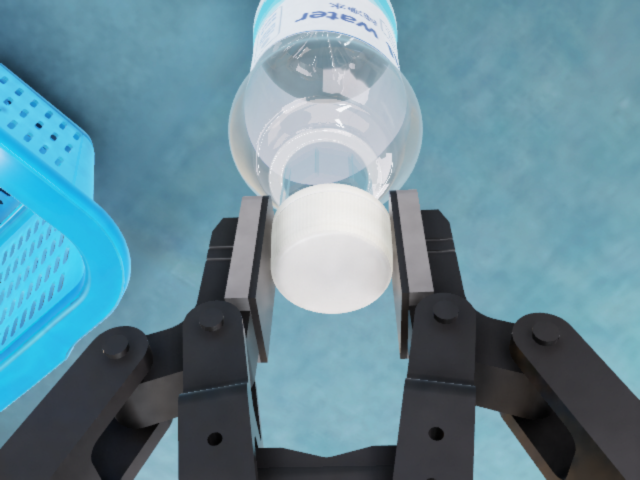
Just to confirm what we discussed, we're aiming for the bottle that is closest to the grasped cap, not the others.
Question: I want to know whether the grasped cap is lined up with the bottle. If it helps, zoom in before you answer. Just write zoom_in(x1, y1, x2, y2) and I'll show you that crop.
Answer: zoom_in(220, 120, 400, 300)
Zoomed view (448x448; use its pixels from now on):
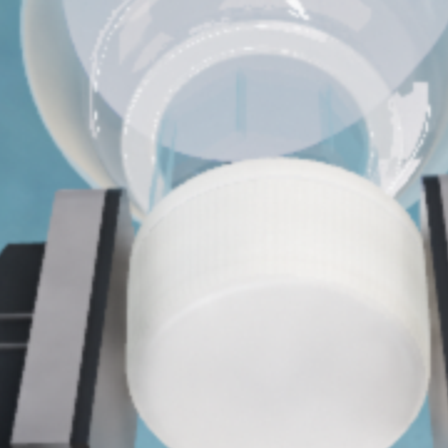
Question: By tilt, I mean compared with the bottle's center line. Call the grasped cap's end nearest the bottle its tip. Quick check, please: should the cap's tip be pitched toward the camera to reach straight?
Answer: No
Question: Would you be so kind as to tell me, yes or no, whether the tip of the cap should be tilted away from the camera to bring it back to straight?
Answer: Yes
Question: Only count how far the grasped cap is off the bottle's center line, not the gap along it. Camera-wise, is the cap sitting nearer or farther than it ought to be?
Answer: farther
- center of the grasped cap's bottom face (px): (278, 273)
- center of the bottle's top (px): (263, 235)
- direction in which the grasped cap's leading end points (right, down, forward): [0.02, -0.68, 0.74]
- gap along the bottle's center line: 3.2 mm
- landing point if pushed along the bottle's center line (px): (278, 256)
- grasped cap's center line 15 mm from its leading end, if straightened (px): (280, 360)
